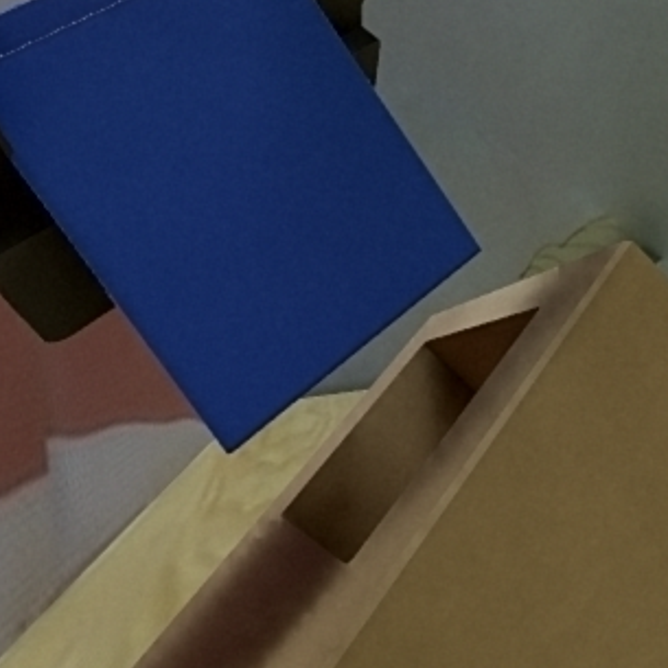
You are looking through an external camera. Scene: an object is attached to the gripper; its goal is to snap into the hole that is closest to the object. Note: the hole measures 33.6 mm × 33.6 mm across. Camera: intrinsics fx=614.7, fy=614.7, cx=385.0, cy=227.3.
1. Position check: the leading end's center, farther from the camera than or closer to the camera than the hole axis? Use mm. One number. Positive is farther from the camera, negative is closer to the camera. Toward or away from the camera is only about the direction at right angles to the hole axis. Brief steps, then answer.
Leading end at (326, 337), hole at (397, 420)
Gap along the axis ≈ 14.2 mm
Pushed straight in, it lands at (410, 421)
Its miss has a component of 9.4 px closer to the camera
Scale that way ≈ 2.24 px/mm
Offset = 9.4 / 2.24 = 4.2 mm
=> -4.2
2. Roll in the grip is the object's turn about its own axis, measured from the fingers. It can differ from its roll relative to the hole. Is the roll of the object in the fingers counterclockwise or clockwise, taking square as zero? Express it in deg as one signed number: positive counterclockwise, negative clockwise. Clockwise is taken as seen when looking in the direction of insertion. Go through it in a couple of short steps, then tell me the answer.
Across its leading end, its midline runs from (213, 426) to (423, 261)
Square in the fingers, that would run from (214, 428) to (419, 262)
So it's rolled about 5° clockwise
=> -5
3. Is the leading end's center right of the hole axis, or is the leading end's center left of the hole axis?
Right
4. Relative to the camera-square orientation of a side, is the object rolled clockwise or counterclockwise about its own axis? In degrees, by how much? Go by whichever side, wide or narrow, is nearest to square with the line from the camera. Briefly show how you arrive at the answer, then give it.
Across its leading end, its midline runs from (213, 426) to (423, 261)
Square to the camera, that would run from (213, 420) to (431, 260)
So it's rolled about 11° counterclockwise
=> Counterclockwise, 11°
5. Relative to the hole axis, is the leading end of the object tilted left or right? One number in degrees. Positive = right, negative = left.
-9
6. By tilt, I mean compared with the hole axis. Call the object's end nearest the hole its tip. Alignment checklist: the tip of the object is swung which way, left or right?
left
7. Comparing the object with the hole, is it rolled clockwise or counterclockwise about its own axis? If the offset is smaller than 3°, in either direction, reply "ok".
Clockwise
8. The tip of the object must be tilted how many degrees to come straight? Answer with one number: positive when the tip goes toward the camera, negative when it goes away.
+5°
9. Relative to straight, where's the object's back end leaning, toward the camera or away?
It's leaning toward the camera.
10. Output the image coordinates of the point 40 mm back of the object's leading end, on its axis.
(124, 51)
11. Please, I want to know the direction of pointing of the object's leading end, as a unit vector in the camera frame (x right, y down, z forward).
[0.56, 0.82, 0.09]
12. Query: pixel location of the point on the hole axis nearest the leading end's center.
(318, 341)
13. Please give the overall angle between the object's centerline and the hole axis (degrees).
11°
